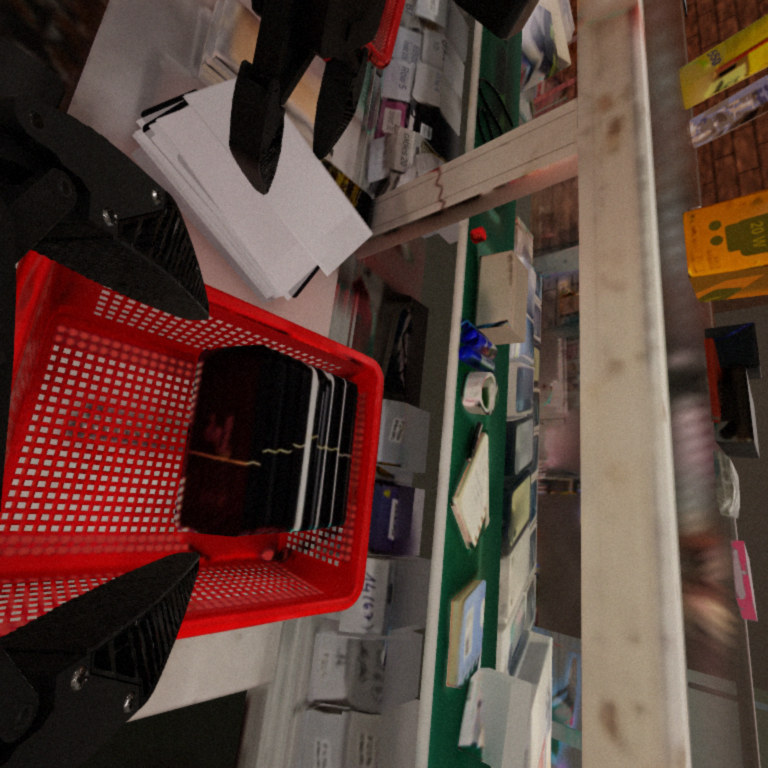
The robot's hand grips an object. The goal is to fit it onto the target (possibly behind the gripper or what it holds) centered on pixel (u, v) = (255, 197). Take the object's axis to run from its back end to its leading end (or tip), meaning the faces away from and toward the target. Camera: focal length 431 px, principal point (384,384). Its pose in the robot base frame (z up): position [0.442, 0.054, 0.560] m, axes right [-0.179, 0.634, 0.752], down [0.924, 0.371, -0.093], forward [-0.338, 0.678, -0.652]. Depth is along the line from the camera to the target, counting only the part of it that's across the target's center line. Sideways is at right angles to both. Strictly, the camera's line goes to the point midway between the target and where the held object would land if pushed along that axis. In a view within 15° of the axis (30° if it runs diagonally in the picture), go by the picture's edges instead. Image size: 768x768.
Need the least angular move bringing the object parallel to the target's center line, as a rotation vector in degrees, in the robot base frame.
[-9, 4, 0]
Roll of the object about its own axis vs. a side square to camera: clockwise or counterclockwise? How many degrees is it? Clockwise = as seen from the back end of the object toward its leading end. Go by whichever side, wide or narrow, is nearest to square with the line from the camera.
Clockwise, 10.9°
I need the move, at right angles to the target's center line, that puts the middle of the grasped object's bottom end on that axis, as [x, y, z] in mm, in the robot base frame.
[5.1, -3.5, 0.0]
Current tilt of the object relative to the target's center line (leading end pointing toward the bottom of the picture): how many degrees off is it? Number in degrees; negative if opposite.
10.2
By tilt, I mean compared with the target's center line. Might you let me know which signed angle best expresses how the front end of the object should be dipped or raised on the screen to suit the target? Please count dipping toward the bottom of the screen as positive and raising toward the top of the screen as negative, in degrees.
-10.2°
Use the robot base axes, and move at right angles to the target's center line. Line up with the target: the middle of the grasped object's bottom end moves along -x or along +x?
+x
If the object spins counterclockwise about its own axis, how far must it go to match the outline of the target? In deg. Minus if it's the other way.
1.1
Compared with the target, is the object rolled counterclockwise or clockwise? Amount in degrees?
Clockwise, 1.1°
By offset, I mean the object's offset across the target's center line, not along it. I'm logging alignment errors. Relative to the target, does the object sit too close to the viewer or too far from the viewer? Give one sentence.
It sits too far from the viewer.
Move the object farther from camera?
No
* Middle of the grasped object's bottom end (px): (290,175)
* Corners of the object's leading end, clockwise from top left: (182,96), (254,73), (372,234), (327,276)
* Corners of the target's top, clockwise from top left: (155,118), (227,91), (328,254), (283,296)
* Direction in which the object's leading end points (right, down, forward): [-0.65, 0.22, 0.72]
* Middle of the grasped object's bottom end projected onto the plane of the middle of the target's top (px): (260,195)
